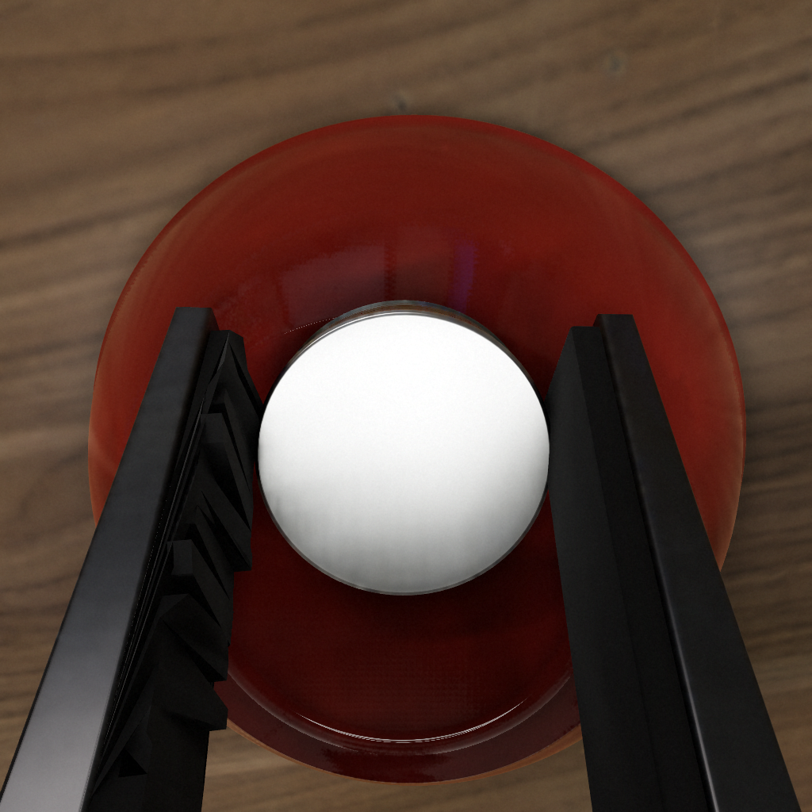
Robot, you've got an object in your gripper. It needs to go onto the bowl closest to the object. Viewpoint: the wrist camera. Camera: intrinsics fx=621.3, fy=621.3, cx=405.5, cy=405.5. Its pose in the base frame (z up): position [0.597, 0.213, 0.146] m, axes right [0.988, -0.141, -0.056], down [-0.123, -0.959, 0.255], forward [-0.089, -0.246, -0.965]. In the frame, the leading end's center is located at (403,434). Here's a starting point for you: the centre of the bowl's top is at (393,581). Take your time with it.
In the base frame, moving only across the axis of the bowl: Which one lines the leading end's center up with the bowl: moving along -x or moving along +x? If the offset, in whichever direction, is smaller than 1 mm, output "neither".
-x
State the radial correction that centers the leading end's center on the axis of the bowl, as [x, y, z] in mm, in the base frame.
[-5.7, -25.9, 0.0]
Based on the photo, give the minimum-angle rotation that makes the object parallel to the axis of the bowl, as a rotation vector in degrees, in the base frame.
[1, -4, 0]
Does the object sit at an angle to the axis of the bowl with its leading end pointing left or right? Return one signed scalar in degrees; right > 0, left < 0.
-3
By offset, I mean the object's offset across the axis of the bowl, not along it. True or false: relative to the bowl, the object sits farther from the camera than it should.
False
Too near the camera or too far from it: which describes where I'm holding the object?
Too near the camera.
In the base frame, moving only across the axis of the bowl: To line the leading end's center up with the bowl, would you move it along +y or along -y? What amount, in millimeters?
-y, 26 mm
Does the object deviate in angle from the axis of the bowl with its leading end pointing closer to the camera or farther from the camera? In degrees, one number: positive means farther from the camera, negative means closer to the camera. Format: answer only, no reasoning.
+2
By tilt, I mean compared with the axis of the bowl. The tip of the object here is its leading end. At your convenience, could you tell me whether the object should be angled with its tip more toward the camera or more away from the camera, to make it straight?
Toward
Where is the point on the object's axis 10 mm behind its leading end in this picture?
(404,455)
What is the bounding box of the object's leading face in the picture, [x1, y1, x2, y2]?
[271, 300, 535, 554]
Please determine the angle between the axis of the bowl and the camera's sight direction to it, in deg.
31°
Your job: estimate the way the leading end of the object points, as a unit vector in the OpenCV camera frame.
[-0.01, -0.23, 0.97]
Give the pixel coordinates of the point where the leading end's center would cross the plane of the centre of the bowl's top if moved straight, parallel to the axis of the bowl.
(405,425)
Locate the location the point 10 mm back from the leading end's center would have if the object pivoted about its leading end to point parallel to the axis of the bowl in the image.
(399,457)
